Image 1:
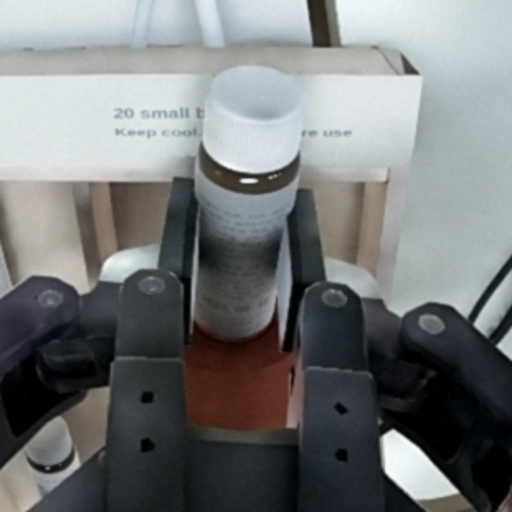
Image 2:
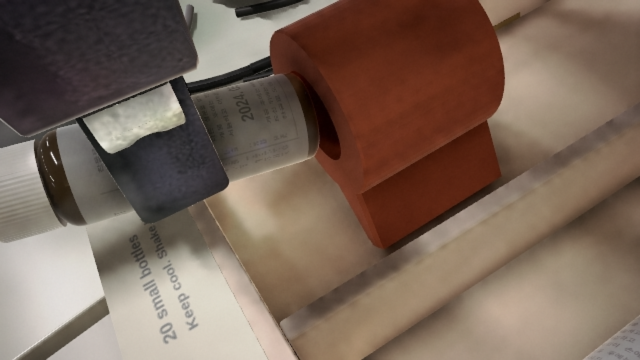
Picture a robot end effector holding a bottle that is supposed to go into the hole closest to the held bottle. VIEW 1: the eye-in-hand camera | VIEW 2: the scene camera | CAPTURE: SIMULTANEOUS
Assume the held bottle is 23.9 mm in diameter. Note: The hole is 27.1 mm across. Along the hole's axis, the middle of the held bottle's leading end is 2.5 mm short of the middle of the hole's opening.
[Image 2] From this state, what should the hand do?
Tilt the bottle's tail end 12 degrees toward the bottom of the picture and 3 degrees further from the camera, pivoting on its leading end. Move the bottle 2 mm toward the bottom of the picture and 2 mm further from the camera. Then slide it straight in.
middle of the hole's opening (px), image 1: [232, 311]
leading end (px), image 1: [231, 310]
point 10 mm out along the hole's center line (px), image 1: [231, 286]
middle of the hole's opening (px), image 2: [313, 116]
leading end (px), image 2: [304, 114]
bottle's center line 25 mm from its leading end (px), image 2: [214, 138]
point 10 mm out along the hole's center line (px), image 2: [282, 133]
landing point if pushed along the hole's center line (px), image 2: [312, 110]
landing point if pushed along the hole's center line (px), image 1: [231, 317]
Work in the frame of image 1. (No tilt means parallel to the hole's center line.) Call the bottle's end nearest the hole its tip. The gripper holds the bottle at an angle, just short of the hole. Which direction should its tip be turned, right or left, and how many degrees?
Right, 5 degrees
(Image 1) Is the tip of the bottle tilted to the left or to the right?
The tip is tilted to the left.
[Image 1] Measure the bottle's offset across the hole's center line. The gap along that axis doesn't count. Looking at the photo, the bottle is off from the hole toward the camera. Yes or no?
Yes
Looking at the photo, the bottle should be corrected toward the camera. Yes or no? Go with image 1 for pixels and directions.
No
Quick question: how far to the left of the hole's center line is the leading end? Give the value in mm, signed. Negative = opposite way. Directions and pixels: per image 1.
0
